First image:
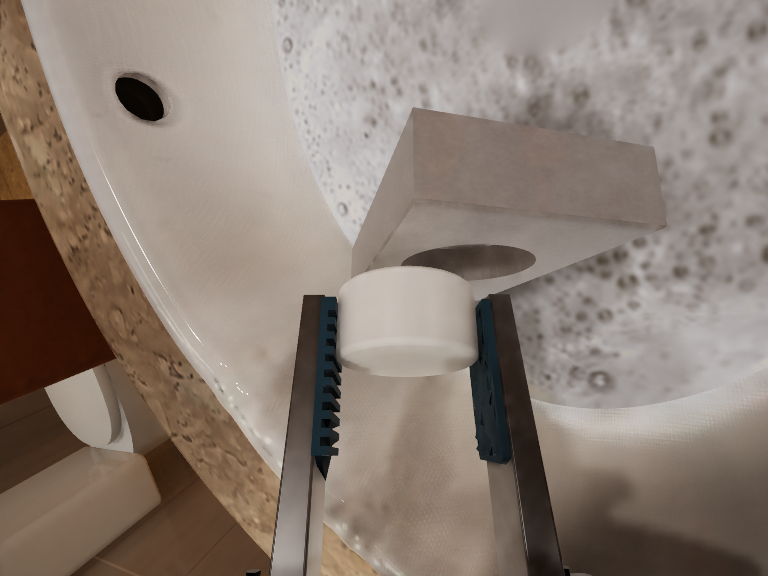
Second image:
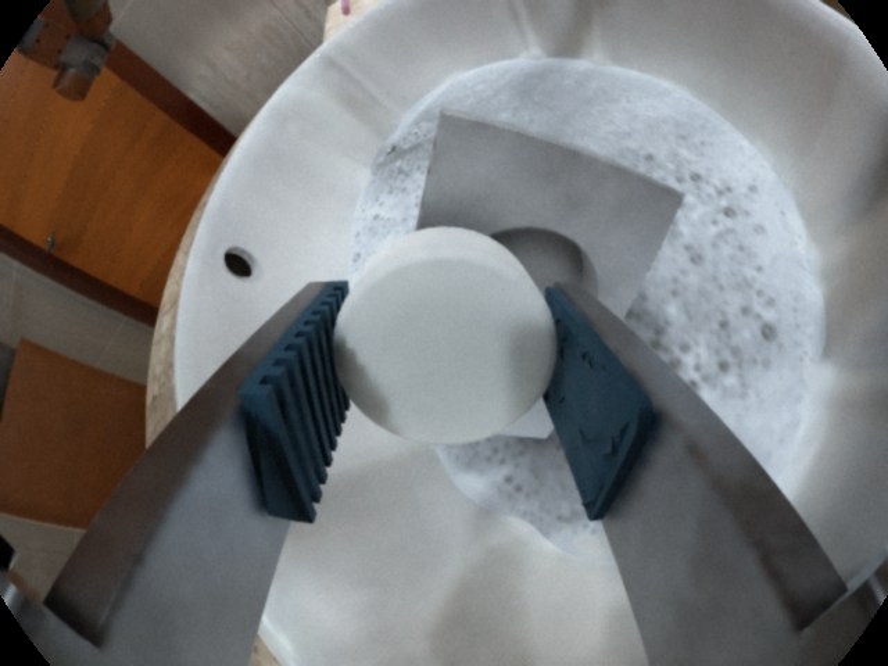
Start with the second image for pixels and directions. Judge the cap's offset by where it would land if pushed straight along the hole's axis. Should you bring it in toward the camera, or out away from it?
Out away from it

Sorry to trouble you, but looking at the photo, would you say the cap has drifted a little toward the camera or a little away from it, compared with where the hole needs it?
toward

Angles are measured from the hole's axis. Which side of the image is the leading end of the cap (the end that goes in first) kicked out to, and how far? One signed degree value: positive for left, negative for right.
3°

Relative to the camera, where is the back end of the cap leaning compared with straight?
Toward the camera

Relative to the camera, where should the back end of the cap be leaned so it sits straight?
Away from the camera

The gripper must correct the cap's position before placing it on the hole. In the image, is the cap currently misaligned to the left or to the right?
To the left

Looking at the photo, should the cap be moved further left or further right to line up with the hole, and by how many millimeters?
Further right, 18.7 mm

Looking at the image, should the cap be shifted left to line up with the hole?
No
